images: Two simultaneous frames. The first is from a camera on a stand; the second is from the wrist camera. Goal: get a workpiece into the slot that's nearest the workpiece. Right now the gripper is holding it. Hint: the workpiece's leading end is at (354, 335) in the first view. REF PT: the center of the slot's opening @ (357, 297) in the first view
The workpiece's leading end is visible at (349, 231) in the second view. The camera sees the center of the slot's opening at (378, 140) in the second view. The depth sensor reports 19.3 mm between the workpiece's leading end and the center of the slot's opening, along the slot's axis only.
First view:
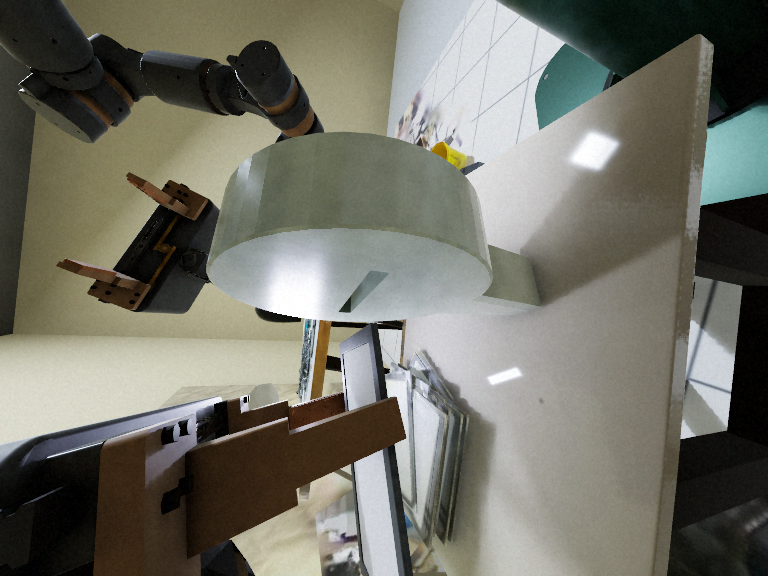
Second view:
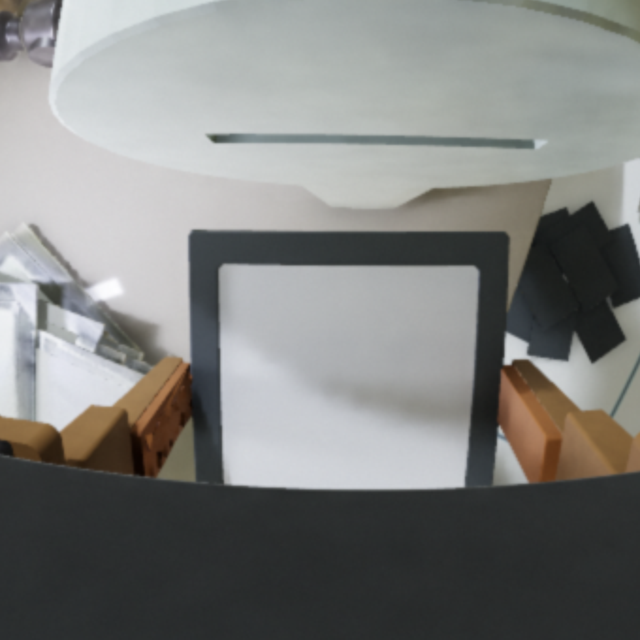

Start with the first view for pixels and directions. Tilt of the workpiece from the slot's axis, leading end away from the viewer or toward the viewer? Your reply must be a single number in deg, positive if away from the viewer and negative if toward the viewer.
-1

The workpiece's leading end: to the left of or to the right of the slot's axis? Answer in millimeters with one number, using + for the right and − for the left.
-1.5

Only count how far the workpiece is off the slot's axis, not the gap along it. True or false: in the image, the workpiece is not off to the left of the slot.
False

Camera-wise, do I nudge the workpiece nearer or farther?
nearer

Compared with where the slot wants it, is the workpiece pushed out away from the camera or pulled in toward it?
Pushed out

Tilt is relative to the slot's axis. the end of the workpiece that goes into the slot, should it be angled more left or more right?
right

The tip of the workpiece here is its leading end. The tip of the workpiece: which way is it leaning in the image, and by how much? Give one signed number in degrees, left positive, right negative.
8°
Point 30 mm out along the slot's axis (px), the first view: (356, 355)
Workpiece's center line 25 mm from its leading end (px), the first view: (359, 385)
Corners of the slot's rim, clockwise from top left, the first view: (370, 270), (389, 272), (350, 312), (338, 312)
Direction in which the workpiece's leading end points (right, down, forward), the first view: [-0.15, -0.94, 0.29]
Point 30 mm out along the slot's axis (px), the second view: (376, 284)
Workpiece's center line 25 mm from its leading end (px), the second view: (347, 350)
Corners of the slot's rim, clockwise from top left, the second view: (204, 133), (549, 140), (537, 149), (213, 143)
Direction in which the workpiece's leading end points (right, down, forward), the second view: [0.00, -1.00, -0.02]
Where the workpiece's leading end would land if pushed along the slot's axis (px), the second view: (350, 139)
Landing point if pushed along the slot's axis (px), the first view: (355, 300)
